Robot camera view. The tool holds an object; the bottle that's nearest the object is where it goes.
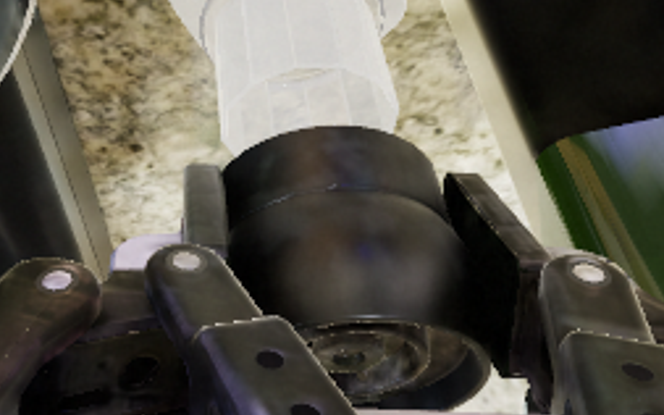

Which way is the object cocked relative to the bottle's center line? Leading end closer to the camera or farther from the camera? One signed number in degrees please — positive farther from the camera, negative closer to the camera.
0
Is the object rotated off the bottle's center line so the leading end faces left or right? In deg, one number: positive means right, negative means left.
1
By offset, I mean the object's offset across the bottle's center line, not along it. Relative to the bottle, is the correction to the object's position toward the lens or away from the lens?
Away from the lens
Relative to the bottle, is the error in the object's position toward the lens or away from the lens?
Toward the lens
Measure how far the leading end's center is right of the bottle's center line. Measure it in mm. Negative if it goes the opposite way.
0
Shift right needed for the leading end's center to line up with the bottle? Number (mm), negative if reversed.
0
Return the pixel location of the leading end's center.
(322, 196)
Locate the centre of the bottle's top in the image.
(308, 124)
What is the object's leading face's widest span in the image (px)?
227 px
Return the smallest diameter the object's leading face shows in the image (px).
131 px
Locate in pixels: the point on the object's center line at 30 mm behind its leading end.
(345, 333)
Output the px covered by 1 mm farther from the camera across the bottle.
2.8
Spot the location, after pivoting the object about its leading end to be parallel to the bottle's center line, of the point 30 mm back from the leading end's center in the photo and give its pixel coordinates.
(347, 332)
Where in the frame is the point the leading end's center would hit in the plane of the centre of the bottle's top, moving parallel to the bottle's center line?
(308, 118)
